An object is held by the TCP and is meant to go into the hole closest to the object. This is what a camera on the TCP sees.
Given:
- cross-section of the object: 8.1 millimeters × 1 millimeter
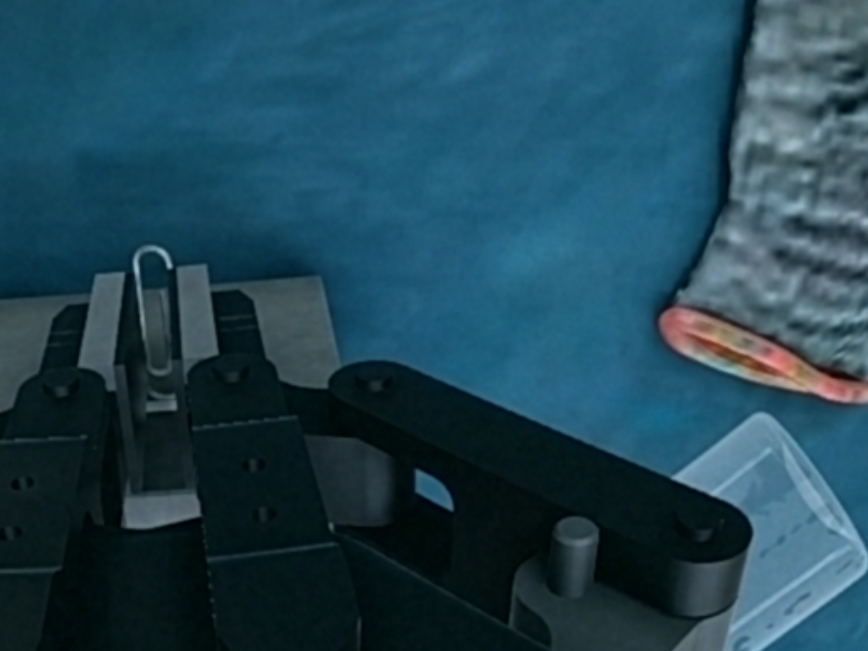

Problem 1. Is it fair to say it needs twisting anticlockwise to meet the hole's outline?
Yes
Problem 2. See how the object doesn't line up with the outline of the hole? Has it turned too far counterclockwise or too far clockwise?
clockwise
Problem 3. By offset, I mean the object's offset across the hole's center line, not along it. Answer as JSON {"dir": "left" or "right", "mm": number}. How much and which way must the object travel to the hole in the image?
{"dir": "left", "mm": 1.5}
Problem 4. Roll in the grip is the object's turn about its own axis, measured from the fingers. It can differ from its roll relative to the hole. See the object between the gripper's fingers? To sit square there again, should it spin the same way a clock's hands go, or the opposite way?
It should spin the opposite way to a clock's hands, by 16°.
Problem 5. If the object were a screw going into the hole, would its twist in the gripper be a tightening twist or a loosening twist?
It would be a tightening twist of 16 degrees.
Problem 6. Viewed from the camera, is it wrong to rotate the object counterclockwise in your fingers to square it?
No
